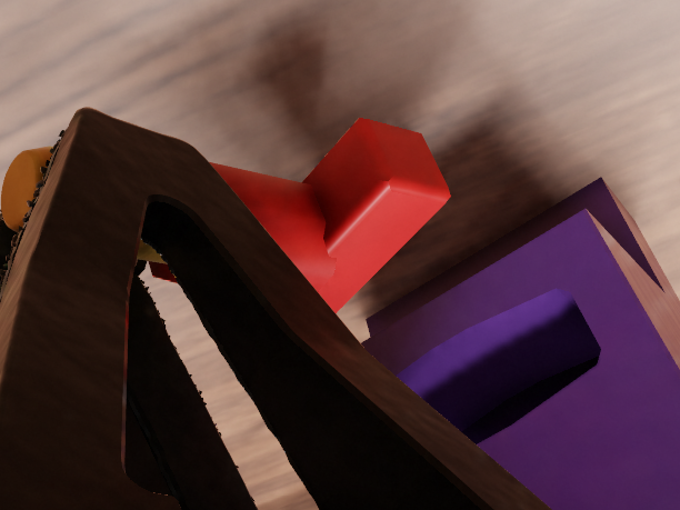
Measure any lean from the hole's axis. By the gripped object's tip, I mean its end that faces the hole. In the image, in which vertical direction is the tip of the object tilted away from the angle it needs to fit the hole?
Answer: Up
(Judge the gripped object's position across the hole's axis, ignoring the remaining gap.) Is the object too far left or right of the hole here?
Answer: left
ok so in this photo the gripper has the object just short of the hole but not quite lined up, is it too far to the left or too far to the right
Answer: too far to the left
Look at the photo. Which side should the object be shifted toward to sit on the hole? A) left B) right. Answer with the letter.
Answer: B
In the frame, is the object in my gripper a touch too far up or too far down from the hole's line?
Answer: up
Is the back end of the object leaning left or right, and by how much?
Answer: Left, 21°
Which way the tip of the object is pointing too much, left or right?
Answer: It points too much to the right.
